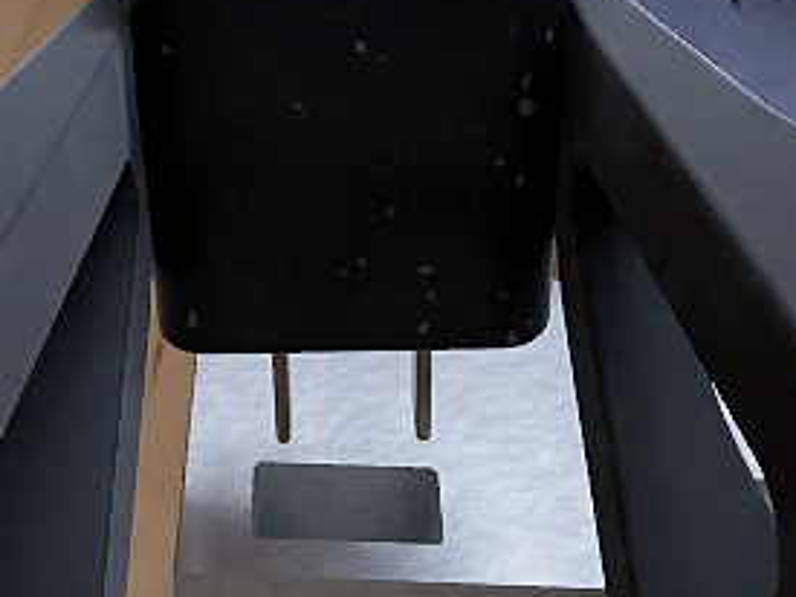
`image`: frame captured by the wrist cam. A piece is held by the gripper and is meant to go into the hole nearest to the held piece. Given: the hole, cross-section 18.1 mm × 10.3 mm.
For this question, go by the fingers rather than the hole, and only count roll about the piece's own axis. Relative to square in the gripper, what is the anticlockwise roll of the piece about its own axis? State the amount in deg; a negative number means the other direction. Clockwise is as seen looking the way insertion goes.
0.5

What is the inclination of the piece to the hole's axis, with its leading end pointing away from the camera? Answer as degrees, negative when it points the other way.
0.5

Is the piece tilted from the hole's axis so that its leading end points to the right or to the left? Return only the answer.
right

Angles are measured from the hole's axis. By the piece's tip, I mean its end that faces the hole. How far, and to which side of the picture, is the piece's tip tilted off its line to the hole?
3.3° to the right

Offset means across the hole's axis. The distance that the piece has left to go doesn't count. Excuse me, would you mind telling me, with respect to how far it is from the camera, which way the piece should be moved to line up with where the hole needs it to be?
Farther from the camera

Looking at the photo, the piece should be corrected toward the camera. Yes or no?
No

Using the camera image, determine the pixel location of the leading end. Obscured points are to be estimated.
(352, 421)

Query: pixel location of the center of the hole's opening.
(346, 501)

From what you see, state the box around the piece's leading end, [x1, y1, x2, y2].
[276, 397, 431, 445]

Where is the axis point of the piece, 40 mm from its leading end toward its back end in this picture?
(345, 37)

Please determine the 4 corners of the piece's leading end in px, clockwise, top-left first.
(276, 400), (426, 397), (431, 443), (276, 445)

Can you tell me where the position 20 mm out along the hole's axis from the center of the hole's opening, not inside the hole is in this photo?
(355, 337)

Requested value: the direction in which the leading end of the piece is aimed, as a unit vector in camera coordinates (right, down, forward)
[0.05, 0.85, 0.53]

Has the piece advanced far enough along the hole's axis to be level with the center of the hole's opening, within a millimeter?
no

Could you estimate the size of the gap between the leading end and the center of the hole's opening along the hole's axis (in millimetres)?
10.7 mm

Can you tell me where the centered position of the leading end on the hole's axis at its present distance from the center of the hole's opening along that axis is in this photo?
(351, 416)

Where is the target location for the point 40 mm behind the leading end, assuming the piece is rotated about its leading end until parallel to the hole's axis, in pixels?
(375, 36)

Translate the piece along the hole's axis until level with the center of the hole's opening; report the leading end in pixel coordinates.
(347, 506)
